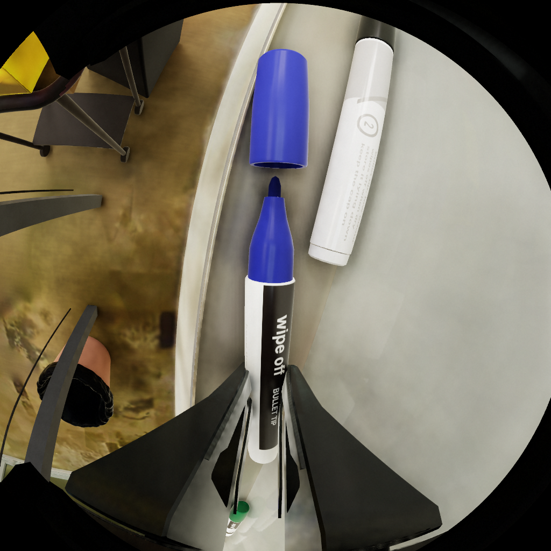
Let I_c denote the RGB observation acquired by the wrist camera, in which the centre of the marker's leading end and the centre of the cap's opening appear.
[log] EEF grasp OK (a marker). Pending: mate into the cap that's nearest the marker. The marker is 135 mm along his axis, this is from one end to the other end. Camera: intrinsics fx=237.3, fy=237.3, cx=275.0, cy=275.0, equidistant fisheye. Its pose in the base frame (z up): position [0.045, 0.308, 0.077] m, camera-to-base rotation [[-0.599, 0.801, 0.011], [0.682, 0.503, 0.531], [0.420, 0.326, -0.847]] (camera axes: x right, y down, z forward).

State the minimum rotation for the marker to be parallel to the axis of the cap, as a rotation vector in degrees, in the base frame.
[-4, 5, 3]
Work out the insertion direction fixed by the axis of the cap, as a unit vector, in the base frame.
[-0.78, -0.63, 0.01]
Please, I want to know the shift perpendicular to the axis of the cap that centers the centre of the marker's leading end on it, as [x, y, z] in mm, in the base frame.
[0.9, -1.1, 4.9]
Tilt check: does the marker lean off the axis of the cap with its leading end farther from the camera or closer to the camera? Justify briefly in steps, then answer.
Leading end at (275, 175)
50 mm back along its center line: (268, 318)
If it were straight, that would be at (269, 311)
The difference has a component of 7.9 px closer to the camera
At about 1.32 px/mm, that's 7.9 / 1.32 = 6.0 mm
Its tail end leans asin(6.0 / 50) = 7° that way, so its leading end points farther from the camera
Final answer: farther
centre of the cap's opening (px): (278, 165)
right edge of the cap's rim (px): (302, 166)
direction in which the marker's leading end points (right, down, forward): [0.05, -0.97, -0.23]
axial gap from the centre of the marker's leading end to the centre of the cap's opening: 3.1 mm
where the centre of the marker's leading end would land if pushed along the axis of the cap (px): (275, 166)
